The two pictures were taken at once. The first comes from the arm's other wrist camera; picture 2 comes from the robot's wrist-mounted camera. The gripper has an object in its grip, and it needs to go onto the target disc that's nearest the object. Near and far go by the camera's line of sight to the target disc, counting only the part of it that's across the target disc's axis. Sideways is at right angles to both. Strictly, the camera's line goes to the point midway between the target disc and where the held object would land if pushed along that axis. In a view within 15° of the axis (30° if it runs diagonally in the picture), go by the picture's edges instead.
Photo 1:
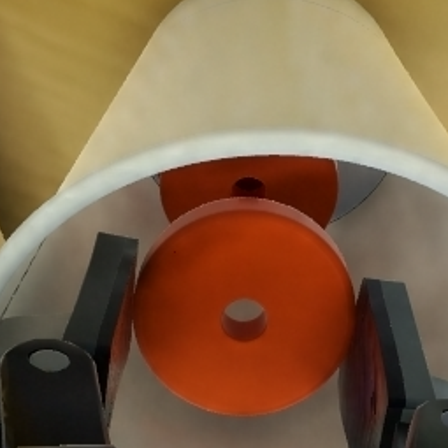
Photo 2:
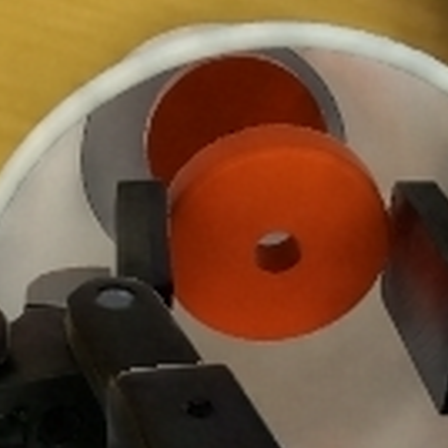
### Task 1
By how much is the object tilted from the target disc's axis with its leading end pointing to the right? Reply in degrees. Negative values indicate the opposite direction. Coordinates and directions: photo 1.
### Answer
-1

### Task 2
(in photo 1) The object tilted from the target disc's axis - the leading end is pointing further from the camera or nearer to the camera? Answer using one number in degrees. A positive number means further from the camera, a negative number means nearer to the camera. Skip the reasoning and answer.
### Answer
12

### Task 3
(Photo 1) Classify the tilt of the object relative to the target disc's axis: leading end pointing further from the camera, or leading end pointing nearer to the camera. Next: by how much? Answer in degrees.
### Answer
12 degrees further

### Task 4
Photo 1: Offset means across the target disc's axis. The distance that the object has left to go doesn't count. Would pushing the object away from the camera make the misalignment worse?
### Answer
No

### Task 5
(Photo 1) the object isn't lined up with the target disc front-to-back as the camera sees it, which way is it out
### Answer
forward, toward the camera
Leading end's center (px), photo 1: (243, 298)
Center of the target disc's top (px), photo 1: (249, 195)
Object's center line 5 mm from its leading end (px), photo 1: (243, 309)
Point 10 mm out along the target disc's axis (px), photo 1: (248, 219)
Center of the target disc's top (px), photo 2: (238, 148)
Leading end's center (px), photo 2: (269, 221)
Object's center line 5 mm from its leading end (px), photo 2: (273, 237)
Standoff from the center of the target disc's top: 40.2 mm
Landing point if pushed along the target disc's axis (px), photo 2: (243, 157)
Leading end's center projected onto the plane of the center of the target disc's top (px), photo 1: (245, 186)
